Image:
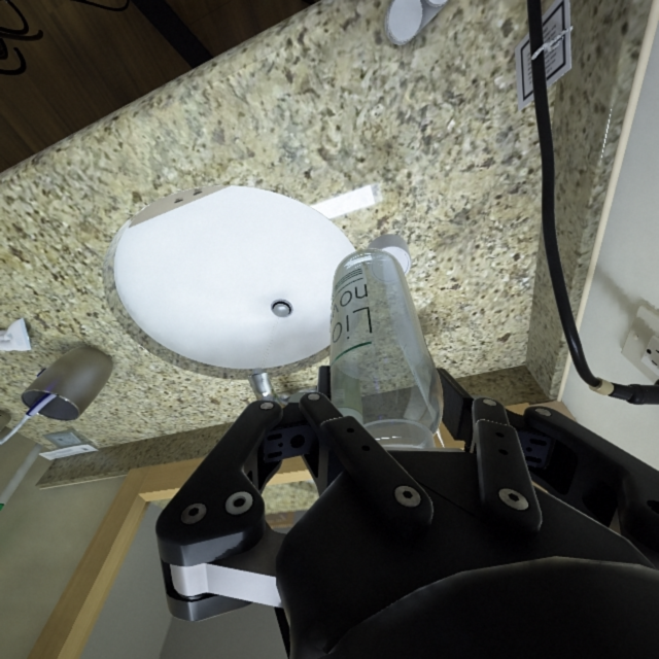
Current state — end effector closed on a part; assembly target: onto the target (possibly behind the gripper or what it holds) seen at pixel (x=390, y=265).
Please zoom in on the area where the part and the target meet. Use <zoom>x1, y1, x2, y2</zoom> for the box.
<zoom>270, 170, 500, 400</zoom>
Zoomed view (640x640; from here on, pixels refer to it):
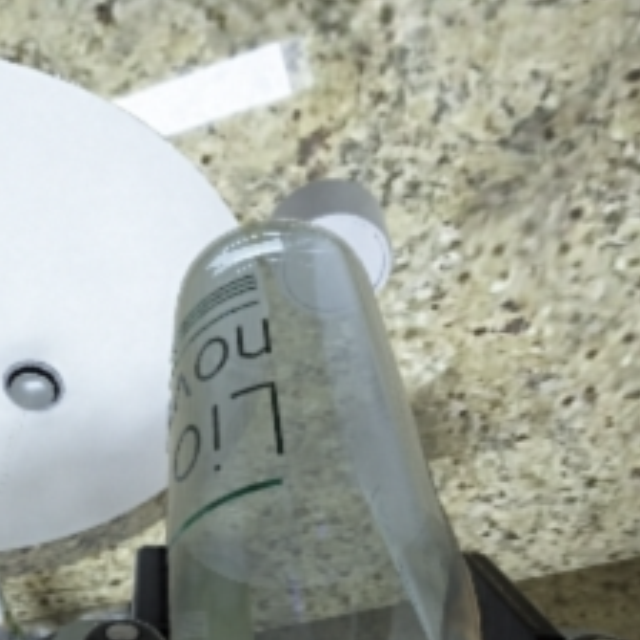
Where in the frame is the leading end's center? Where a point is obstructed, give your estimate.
(271, 301)
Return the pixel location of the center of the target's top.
(333, 267)
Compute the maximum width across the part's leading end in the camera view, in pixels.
191 px
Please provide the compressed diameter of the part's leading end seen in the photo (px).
156 px
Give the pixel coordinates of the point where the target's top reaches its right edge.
(392, 252)
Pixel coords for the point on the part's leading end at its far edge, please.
(290, 371)
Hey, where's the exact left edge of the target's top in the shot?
(277, 282)
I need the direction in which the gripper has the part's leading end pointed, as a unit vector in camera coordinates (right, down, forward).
[0.02, -0.71, 0.71]
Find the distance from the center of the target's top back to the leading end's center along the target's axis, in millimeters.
4.9 mm
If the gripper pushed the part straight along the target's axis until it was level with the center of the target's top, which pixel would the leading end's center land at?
(270, 292)
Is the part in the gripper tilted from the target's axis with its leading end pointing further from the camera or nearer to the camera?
Nearer
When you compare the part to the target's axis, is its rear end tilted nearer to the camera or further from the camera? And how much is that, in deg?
Further, 5°
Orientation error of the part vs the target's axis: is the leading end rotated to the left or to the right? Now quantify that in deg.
Right, 1°
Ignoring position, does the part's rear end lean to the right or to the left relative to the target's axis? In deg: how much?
Left, 1°
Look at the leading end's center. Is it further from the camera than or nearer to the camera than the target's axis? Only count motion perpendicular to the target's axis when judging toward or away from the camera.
Further
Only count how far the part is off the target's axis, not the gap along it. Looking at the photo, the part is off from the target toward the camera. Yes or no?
No
